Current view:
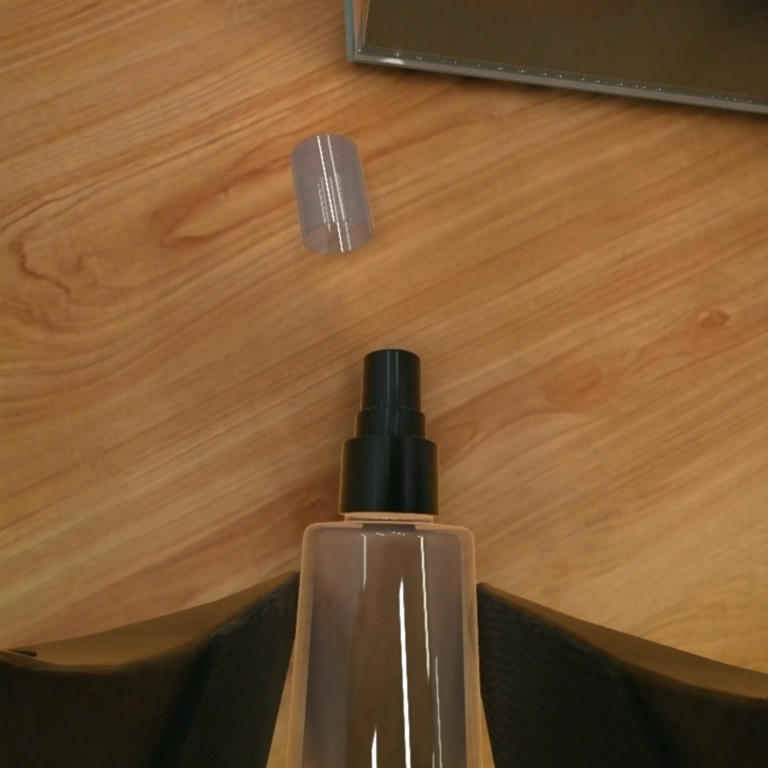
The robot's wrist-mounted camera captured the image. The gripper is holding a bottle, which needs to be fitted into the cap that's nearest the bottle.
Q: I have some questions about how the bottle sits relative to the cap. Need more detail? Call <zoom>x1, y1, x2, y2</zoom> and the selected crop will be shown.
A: <zoom>130, 150, 590, 610</zoom>
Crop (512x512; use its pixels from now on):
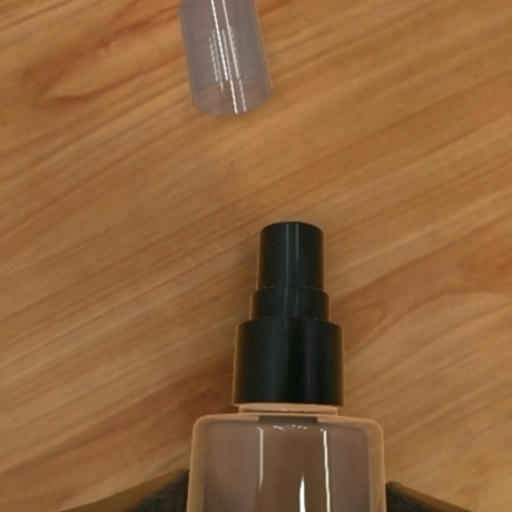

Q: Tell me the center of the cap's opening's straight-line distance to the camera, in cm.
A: 12.8 cm

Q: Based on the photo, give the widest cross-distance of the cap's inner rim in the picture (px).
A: 74 px

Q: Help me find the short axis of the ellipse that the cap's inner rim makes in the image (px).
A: 33 px

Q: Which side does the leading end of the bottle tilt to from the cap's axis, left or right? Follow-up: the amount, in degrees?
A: Right, 11°

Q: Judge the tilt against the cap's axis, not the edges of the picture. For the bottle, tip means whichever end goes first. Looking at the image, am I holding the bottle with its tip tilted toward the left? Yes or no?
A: No

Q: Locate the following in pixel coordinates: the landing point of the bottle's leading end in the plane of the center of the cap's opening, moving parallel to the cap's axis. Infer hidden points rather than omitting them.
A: (264, 86)

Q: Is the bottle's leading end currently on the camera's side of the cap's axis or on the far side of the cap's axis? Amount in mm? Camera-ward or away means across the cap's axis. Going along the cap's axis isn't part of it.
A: Camera's side, 3 mm

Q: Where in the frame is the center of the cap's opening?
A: (232, 98)

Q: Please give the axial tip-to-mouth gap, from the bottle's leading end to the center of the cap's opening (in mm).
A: 35 mm

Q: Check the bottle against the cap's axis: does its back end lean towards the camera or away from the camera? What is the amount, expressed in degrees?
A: Towards, 13°
